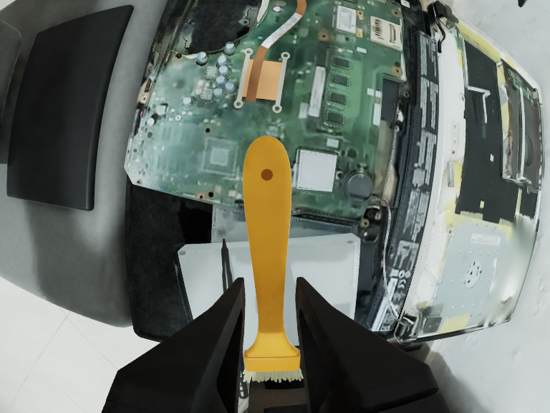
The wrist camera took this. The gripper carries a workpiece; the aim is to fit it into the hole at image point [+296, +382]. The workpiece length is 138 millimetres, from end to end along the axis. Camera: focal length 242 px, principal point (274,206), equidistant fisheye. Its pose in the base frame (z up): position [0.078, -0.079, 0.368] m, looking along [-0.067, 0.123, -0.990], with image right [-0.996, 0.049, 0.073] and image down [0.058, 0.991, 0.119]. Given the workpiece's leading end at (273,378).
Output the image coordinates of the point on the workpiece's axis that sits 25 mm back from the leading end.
(272,353)
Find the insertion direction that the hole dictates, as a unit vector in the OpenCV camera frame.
[0.05, 0.99, 0.12]
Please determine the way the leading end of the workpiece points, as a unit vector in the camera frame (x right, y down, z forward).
[0.01, 0.97, 0.24]
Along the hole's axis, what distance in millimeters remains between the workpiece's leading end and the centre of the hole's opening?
4 mm
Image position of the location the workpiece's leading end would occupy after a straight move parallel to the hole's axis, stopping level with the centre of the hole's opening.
(273,381)
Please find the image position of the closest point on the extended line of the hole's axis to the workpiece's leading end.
(296,378)
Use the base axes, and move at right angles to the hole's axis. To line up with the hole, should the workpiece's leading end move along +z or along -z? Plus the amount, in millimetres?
3 mm +z
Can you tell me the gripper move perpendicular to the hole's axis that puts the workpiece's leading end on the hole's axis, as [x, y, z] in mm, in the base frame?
[-14.1, 0.0, 2.5]
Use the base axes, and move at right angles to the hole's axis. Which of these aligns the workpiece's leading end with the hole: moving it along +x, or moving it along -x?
-x
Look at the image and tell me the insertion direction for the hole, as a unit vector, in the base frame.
[0.00, 1.00, 0.00]
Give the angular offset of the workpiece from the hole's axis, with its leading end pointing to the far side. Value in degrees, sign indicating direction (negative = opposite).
7
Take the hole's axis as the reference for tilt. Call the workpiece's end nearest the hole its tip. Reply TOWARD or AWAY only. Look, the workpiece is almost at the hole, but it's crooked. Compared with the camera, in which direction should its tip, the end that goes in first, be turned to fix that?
TOWARD
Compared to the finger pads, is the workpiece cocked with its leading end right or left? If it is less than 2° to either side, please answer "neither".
neither
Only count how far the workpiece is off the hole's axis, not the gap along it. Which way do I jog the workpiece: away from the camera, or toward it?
toward
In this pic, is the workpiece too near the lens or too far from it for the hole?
Too far
